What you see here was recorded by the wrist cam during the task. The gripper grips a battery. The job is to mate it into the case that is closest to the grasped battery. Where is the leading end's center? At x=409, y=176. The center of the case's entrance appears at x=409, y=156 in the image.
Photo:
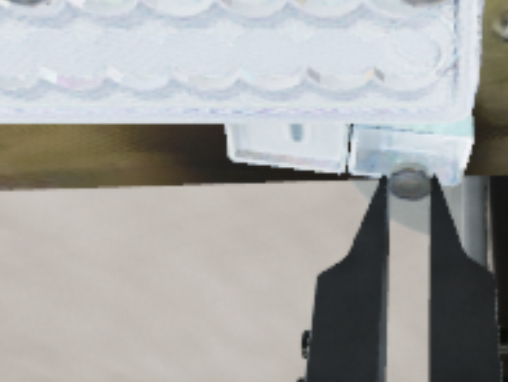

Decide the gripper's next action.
Swing the battery's back end 3 degrees away from the camera, pivoting on its leading end. Shift the battery 3.9 mm towards the camera. Then slide it straight in.
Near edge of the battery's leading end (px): x=410, y=159
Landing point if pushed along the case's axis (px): x=410, y=167
